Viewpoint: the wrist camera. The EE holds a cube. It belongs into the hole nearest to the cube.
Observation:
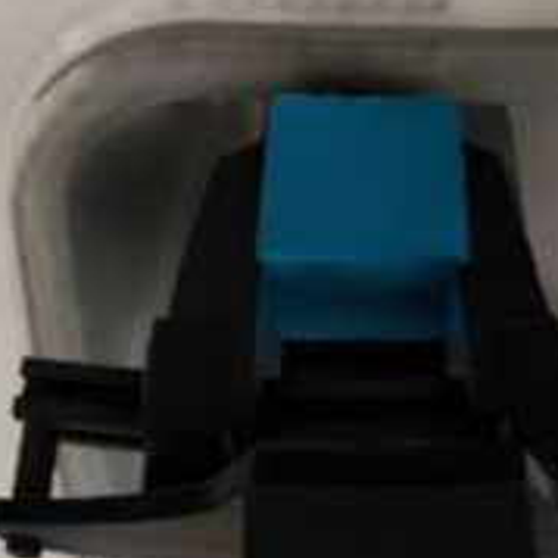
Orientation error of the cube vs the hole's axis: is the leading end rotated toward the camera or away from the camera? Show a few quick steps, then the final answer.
If it were straight, the cube would be seen about 33° from end-on
It's seen about 28° from end-on
Its tail end leans 33 - 28 = 5° toward the camera, so its leading end points away from the camera
Answer: away
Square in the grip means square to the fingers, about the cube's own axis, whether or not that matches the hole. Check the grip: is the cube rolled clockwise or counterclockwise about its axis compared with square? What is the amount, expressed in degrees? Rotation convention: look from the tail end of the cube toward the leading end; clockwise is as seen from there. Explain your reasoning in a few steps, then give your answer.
Across its leading end, its midline runs from [272, 259] to [445, 265]
Square in the fingers, that would run from [272, 262] to [445, 263]
So it's rolled about 2° clockwise
Answer: 2° clockwise
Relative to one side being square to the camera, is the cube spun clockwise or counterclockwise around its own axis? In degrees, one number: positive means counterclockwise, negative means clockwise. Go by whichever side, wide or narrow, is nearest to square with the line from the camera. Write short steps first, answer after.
Across its leading end, its midline runs from [272, 259] to [445, 265]
Square to the camera, that would run from [273, 254] to [445, 270]
So it's rolled about 4° counterclockwise
Answer: 4
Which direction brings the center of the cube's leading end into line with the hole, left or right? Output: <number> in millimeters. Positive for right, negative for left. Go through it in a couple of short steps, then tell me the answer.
Leading end at [359, 263], hole at [395, 285]
Gap along the axis ≈ 6.4 mm
Pushed straight in, it lands at [357, 282]
Its miss has a component of 38.2 px left
Scale that way ≈ 5.54 px/mm
Offset = 38.2 / 5.54 = 6.9 mm
Answer: 6.9
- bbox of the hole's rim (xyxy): [294, 205, 495, 369]
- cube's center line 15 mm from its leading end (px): [363, 222]
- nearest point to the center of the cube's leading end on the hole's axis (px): [398, 266]
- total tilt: 6°
